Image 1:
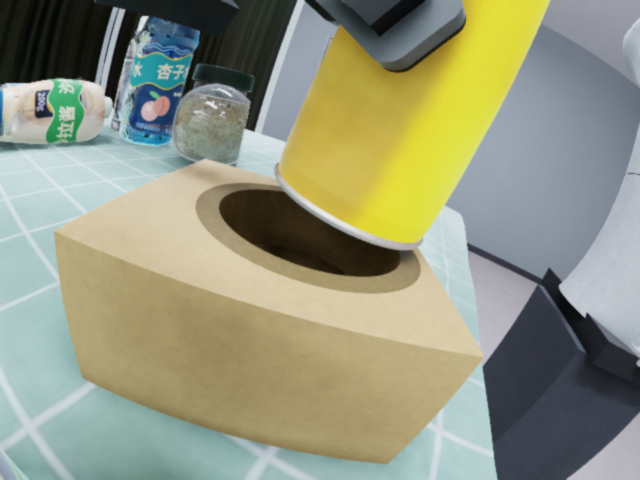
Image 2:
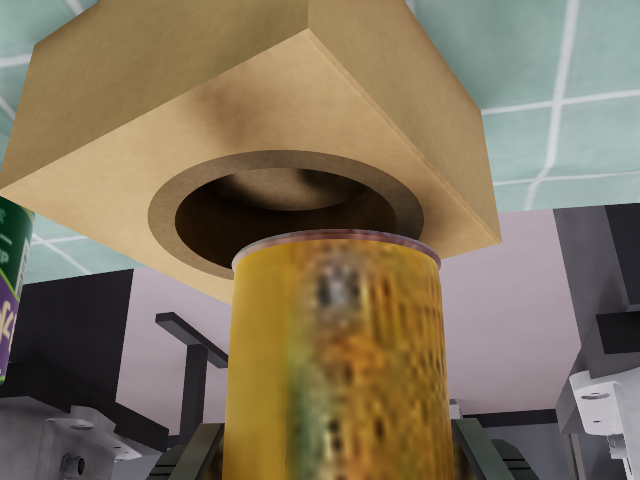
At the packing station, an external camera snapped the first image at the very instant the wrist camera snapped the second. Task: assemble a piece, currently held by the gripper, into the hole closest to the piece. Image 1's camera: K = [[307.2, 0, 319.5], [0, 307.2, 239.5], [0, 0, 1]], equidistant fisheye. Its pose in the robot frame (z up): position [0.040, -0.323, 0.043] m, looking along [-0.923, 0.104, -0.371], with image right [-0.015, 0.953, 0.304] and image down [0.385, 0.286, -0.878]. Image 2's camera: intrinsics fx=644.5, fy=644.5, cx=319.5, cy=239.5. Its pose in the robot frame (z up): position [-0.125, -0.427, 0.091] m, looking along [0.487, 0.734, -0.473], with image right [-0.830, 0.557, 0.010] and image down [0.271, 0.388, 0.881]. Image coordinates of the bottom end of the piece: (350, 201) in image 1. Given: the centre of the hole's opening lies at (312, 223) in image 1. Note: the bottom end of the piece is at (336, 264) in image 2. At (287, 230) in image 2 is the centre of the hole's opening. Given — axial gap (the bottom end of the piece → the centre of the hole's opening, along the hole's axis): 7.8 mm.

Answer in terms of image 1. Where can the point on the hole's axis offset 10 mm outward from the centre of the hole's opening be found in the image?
(323, 191)

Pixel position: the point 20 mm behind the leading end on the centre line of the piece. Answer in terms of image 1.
(380, 143)

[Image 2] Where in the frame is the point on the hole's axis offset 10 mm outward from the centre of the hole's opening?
(286, 267)

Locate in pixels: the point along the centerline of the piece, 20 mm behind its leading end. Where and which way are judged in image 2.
(336, 346)

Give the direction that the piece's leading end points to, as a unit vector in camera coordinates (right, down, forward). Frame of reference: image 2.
[0.00, -0.94, 0.34]

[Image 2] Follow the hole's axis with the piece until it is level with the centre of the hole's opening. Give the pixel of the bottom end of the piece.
(335, 236)

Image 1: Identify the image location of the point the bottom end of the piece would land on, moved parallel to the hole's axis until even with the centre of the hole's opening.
(342, 223)

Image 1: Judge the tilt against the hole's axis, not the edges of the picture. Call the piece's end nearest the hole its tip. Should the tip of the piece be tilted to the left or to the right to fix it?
The tip should be tilted to the right.

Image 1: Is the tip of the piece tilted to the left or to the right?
The tip is tilted to the left.

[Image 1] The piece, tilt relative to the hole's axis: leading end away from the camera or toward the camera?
away

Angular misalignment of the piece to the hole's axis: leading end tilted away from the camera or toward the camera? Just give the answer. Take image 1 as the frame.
away

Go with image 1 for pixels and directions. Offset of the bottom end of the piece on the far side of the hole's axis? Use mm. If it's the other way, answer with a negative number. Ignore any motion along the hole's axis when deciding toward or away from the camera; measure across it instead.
9

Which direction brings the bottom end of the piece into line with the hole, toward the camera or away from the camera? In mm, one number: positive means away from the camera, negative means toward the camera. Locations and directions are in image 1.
-9
